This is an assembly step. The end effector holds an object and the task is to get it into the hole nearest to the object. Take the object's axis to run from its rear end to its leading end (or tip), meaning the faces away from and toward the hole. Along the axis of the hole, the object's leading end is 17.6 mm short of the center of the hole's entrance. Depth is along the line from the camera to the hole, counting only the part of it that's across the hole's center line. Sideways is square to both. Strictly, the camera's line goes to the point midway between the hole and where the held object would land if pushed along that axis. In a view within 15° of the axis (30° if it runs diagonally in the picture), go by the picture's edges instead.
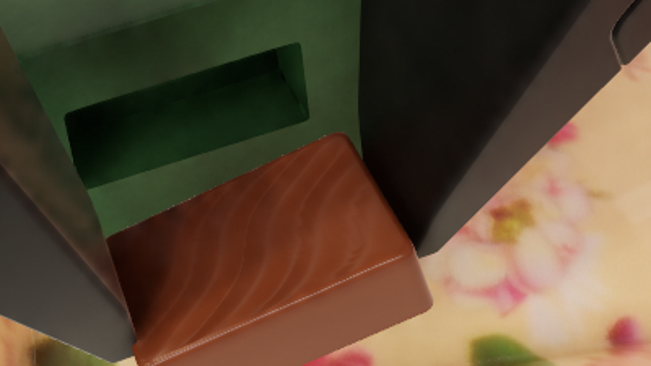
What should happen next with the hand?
Tilt the object's rear end 5° nearer to the camera, pivoting on its leading end. Twist it 12° clockwise, as seen from its rear end. Then guide it straight in.
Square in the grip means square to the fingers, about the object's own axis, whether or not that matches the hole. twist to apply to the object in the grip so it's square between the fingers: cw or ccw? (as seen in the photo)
cw
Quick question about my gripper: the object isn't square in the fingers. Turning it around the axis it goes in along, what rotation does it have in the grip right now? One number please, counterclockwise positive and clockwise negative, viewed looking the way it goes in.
12°
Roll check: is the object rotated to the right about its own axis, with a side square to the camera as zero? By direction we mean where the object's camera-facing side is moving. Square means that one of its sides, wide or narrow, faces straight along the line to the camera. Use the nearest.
no
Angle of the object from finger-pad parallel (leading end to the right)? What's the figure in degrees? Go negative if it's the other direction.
0
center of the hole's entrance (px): (189, 118)
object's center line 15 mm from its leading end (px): (271, 300)
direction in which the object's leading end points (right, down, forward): [-0.28, -0.76, 0.59]
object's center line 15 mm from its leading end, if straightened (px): (270, 295)
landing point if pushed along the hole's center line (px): (189, 116)
